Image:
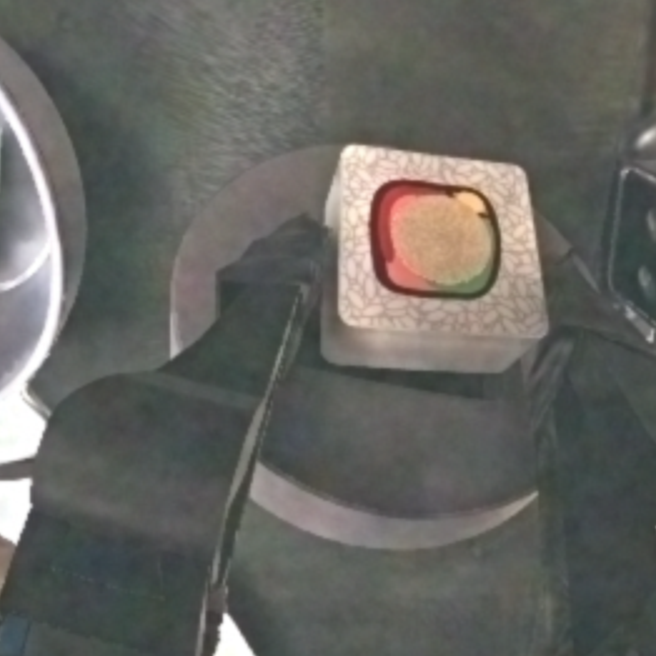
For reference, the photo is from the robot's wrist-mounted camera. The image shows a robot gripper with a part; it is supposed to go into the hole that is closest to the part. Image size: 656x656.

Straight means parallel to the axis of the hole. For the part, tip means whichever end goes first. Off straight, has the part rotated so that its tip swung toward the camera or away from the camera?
Away from the camera
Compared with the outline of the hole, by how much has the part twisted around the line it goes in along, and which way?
Anticlockwise, 7.8°.
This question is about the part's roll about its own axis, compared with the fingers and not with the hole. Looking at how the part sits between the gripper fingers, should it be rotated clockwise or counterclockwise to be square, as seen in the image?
Clockwise
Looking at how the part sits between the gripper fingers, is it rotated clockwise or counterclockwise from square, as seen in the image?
Counterclockwise
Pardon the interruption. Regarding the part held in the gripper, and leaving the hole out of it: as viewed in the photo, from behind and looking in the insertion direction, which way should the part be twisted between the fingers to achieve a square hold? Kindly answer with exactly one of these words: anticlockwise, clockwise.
clockwise
